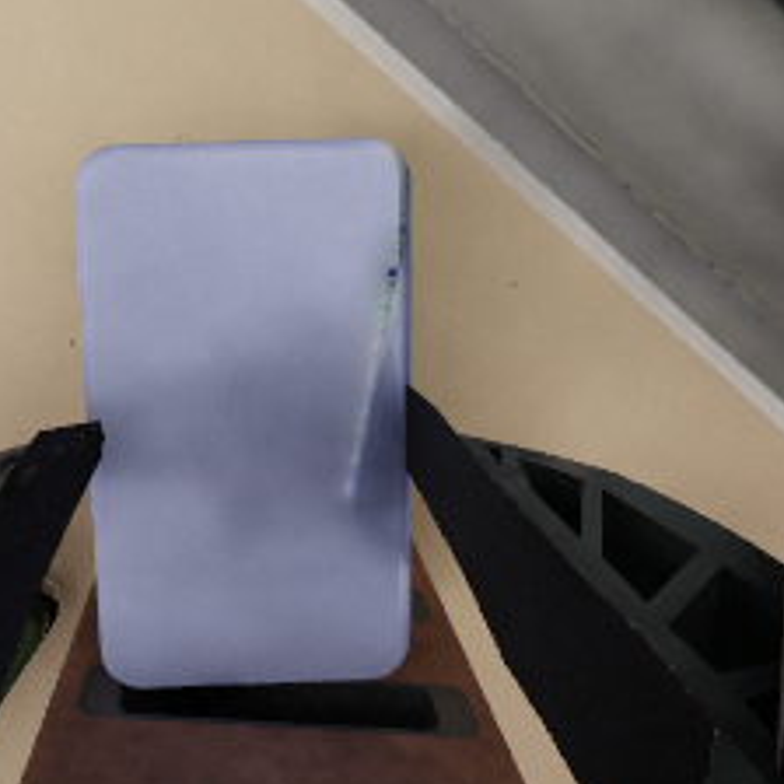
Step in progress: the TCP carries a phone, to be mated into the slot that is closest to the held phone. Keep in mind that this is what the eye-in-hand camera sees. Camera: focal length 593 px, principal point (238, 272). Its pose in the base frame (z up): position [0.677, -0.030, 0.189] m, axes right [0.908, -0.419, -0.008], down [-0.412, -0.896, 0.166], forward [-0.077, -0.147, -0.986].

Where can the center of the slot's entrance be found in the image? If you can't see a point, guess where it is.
(277, 700)
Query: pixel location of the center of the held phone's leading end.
(255, 673)
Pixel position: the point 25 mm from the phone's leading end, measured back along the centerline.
(252, 566)
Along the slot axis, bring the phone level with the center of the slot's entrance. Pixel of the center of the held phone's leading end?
(255, 682)
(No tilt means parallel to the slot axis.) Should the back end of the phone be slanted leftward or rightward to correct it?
It should be slanted rightward.
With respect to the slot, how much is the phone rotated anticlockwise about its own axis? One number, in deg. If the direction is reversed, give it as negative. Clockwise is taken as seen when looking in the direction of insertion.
1
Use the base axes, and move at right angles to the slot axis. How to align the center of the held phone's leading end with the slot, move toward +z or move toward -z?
+z
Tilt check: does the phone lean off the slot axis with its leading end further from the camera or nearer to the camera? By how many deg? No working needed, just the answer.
Nearer, 2°
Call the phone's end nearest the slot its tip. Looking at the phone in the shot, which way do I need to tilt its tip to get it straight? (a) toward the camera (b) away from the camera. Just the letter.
b
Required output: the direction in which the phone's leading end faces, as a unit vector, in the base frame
[-0.39, -0.92, 0.05]
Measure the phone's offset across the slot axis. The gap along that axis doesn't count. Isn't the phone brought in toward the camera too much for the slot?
No
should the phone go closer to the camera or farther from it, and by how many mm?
closer to the camera, 3.6 mm
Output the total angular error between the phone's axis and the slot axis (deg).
6°
